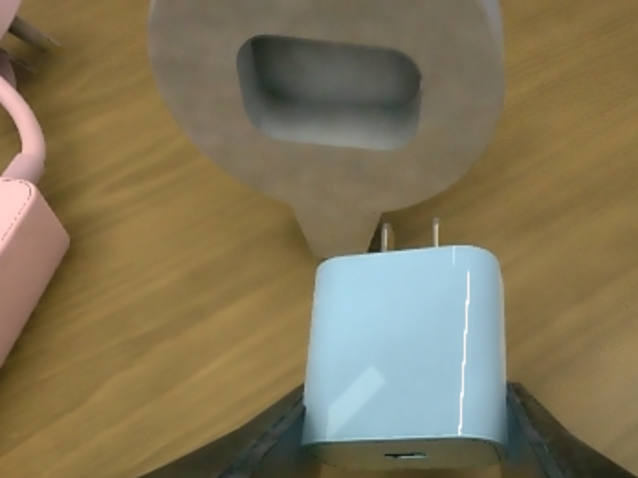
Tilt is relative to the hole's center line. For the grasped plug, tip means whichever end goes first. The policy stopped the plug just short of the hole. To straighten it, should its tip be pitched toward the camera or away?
Its tip should be pitched away from the camera.

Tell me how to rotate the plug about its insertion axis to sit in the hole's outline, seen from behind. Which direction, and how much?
Clockwise, 18 degrees

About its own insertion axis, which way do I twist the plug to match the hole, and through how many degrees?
Clockwise, through 18 degrees.

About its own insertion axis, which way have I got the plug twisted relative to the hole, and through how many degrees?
Counterclockwise, through 18 degrees.

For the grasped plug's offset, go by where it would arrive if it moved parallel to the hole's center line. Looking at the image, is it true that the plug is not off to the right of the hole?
No

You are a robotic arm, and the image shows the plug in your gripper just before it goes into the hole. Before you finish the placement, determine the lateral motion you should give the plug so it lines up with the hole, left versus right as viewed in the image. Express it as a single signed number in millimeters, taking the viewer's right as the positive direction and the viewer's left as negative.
-24.1 mm

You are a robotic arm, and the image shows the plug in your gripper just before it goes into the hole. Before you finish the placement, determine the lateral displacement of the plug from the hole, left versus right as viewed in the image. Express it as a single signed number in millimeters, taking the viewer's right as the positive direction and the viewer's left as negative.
+24.1 mm

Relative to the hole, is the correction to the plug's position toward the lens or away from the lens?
Toward the lens

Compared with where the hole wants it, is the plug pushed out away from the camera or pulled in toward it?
Pushed out

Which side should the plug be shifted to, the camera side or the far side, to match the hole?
The camera side, 3.7 mm.

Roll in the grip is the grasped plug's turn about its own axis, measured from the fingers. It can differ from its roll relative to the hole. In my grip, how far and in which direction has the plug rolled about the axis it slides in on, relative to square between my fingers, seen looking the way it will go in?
11° counterclockwise
